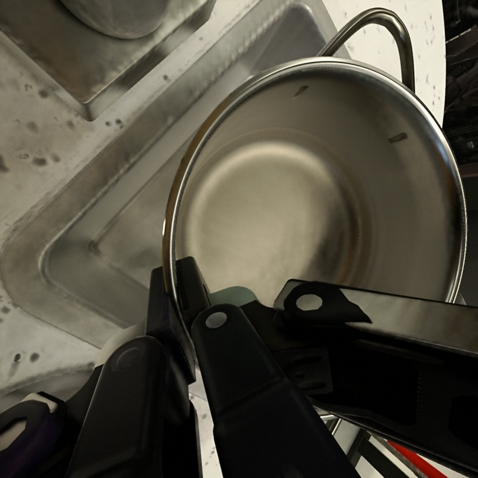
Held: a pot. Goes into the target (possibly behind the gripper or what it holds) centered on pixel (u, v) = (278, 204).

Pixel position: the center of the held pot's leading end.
[274, 237]

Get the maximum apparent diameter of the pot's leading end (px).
173

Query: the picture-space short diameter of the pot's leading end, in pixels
156

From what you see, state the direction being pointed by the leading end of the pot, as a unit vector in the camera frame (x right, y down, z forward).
[-0.30, -0.07, 0.95]

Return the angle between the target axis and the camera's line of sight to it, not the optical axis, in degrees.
36

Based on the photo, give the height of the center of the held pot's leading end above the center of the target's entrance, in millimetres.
14.1

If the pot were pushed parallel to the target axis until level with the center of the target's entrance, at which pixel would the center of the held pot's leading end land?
[261, 235]

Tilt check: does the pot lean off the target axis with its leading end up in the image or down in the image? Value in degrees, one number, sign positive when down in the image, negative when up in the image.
1

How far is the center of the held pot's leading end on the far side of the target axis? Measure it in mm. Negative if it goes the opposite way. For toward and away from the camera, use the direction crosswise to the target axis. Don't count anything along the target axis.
-12.3

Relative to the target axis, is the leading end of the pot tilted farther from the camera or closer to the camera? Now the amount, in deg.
9 degrees farther

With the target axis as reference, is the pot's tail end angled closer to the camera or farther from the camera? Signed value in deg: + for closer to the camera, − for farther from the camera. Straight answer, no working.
9

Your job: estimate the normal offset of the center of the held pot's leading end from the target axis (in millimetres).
24.3
